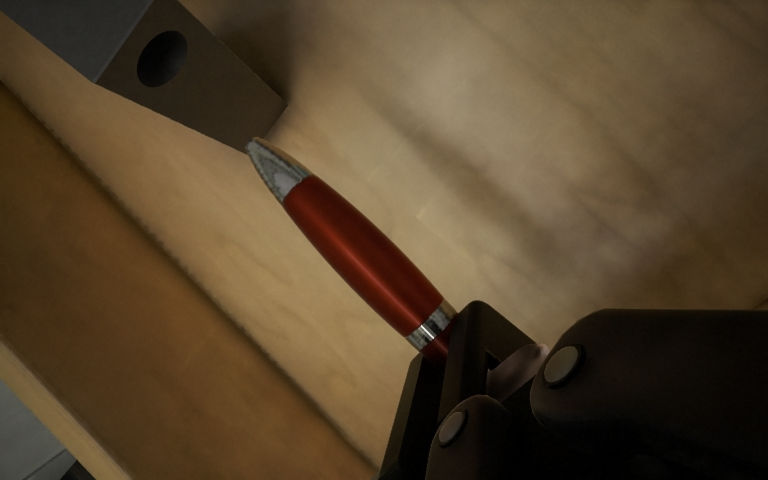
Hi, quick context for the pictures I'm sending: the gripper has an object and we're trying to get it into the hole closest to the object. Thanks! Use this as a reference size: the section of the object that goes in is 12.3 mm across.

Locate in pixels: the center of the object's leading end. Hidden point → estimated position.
(251, 142)
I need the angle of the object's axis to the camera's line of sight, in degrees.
68°
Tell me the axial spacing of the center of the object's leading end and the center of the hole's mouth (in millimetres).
32.9 mm
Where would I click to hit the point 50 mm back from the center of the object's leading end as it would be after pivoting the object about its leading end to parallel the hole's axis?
(435, 283)
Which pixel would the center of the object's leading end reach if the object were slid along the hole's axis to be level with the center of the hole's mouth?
(137, 54)
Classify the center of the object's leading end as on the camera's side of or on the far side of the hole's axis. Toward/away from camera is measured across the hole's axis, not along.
Camera's side
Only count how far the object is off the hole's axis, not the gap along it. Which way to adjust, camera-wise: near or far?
Far.
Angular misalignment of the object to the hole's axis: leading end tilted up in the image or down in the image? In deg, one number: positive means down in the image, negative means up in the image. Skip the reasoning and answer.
-8
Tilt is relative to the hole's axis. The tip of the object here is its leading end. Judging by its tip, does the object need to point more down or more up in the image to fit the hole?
down
